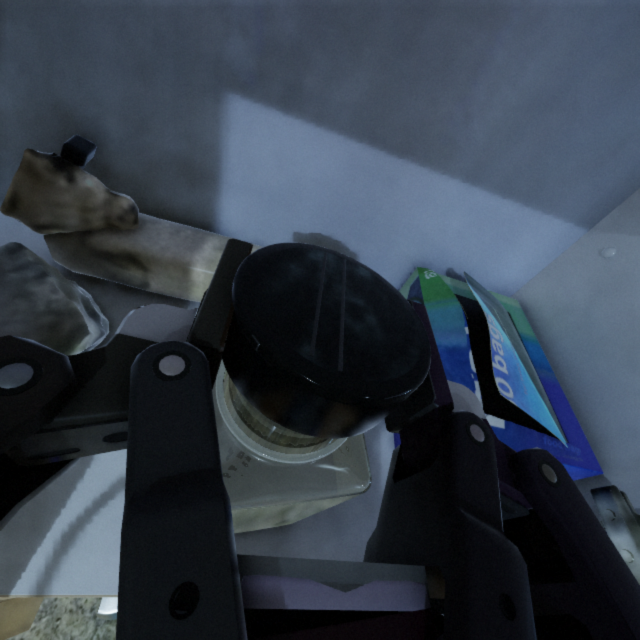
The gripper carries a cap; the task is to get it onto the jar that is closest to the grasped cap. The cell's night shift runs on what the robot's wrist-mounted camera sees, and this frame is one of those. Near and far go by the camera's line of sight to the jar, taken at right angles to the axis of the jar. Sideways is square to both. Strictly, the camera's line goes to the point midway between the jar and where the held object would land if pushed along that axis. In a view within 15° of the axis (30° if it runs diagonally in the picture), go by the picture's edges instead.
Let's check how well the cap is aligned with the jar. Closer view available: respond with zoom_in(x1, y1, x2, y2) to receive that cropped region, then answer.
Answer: zoom_in(150, 240, 450, 540)
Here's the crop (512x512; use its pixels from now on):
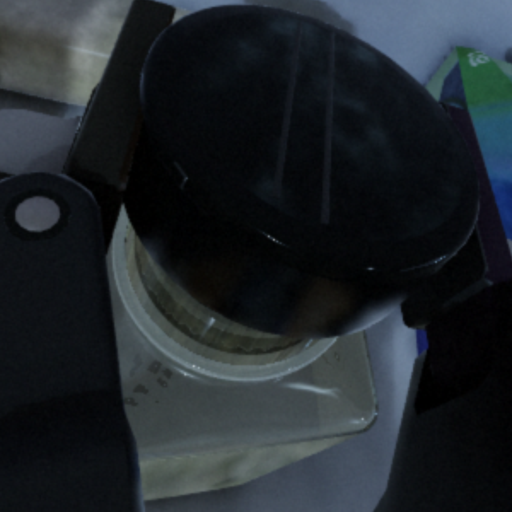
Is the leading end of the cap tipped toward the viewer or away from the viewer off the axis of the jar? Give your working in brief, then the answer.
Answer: Leading end at (279, 187)
10 mm back along its center line: (302, 149)
If it were straight, that would be at (298, 154)
The difference has a component of 6.7 px away from the viewer
At about 4.59 px/mm, that's 6.7 / 4.59 = 1.5 mm
Its tail end leans asin(1.5 / 10) = 9° that way, so its leading end points toward the viewer
Final answer: toward
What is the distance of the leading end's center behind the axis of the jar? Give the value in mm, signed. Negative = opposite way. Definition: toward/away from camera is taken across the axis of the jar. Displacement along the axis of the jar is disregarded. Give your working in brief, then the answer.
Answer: Leading end at (279, 187), jar at (264, 209)
Gap along the axis ≈ 13.7 mm
Pushed straight on, it lands at (258, 224)
Its miss has a component of 15.9 px toward the viewer
Scale that way ≈ 4.28 px/mm
Offset = 15.9 / 4.28 = 3.7 mm
Final answer: -3.7
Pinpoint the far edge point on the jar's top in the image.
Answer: (308, 132)
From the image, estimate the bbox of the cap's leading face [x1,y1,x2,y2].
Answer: [118, 81, 416, 341]
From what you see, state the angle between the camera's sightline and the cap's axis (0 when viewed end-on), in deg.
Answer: 46°
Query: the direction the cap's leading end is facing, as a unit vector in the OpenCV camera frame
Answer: [-0.39, 0.68, 0.63]
